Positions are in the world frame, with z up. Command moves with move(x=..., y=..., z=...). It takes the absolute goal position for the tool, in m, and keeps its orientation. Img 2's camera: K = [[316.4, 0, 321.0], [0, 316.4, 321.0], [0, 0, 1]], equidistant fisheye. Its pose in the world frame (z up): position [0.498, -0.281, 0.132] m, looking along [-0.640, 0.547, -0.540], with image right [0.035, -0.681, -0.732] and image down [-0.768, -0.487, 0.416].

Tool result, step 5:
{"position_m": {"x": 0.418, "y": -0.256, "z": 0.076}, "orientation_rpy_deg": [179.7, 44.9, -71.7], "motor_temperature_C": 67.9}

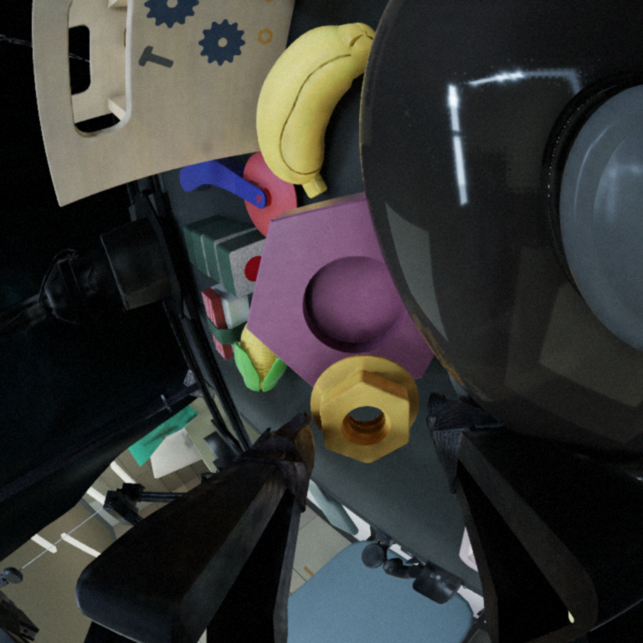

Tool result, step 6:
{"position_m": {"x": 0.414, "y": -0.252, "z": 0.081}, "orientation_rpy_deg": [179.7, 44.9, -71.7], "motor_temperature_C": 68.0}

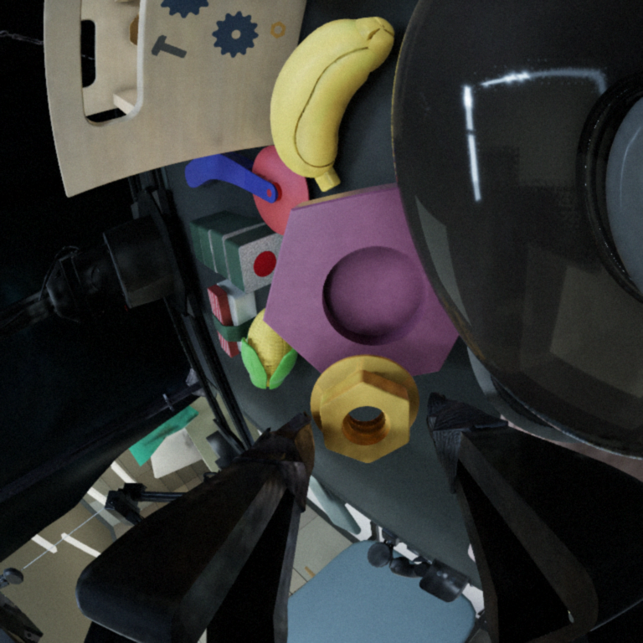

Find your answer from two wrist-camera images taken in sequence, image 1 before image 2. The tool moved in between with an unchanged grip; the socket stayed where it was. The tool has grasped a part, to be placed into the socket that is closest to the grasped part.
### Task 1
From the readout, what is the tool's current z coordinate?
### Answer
0.081
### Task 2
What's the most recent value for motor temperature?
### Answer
68.0 C
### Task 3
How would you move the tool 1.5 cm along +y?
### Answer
move(x=0.414, y=-0.237, z=0.081)
